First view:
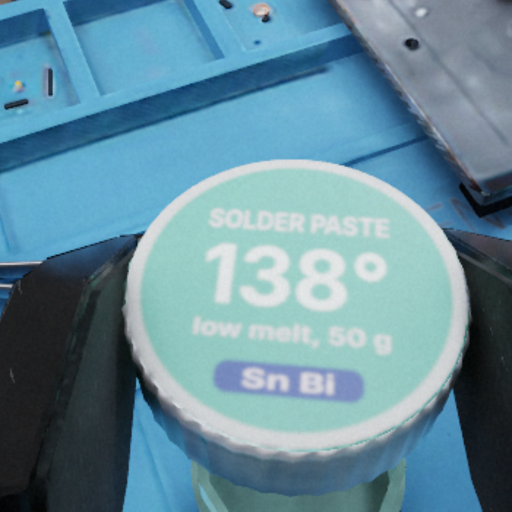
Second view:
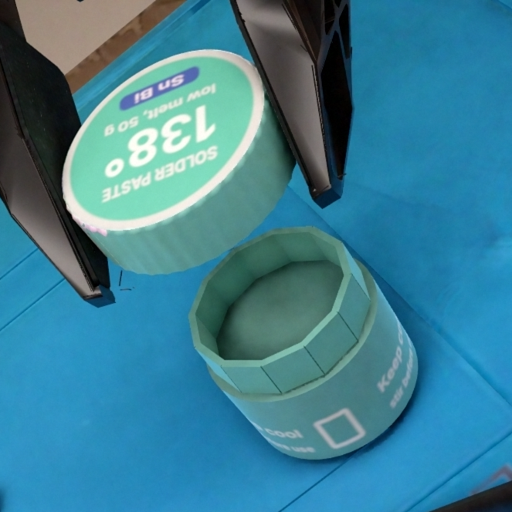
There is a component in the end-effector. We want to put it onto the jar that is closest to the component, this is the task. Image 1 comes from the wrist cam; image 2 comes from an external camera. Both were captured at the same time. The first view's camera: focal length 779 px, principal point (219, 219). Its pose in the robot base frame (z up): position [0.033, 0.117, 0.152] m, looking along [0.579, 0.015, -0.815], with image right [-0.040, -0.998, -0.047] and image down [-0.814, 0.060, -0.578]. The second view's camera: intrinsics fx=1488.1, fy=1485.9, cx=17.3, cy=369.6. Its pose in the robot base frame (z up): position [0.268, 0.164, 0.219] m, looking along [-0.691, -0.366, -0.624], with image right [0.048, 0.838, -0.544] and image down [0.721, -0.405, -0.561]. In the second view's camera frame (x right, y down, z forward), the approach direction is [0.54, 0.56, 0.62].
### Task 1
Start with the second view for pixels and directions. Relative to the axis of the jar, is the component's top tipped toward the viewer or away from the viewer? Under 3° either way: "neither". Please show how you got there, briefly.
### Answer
If it were straight, the component would be seen about 53° from end-on
It's seen about 51° from end-on
Its top leans 53 - 51 = 2° toward the viewer, so its lower end points away from the viewer
So: neither
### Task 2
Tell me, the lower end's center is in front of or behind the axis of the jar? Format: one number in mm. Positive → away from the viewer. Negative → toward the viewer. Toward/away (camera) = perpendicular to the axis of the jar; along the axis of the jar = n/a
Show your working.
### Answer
The second view: lower end at (194, 183), jar at (267, 295)
The first view: lower end at (291, 339), jar at (299, 446)
Let g be the gap along the axis, d the offset away from the second view's camera, and s the offset to the right in the second view
s ≈ 1.3 mm
In the second view it looks 22.3 mm out along the axis: 0.74 g + 0.68 d = 22.3
In the first view it looks 12.2 mm out along the axis: 0.33 g - 0.84 d - 0.43 s = 12.2
Solving: g = 32.4 mm, d = -2.5 mm
So: -2.5
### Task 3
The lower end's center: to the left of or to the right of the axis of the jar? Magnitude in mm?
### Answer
1.3 mm right
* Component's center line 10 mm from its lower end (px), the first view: (293, 295)
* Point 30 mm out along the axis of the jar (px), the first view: (308, 362)
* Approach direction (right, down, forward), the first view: [0.05, 0.58, 0.81]
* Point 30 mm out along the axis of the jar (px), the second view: (189, 190)
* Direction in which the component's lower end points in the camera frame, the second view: [0.54, 0.53, 0.65]
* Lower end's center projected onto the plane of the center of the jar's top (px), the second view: (278, 298)
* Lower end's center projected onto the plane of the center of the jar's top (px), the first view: (285, 434)
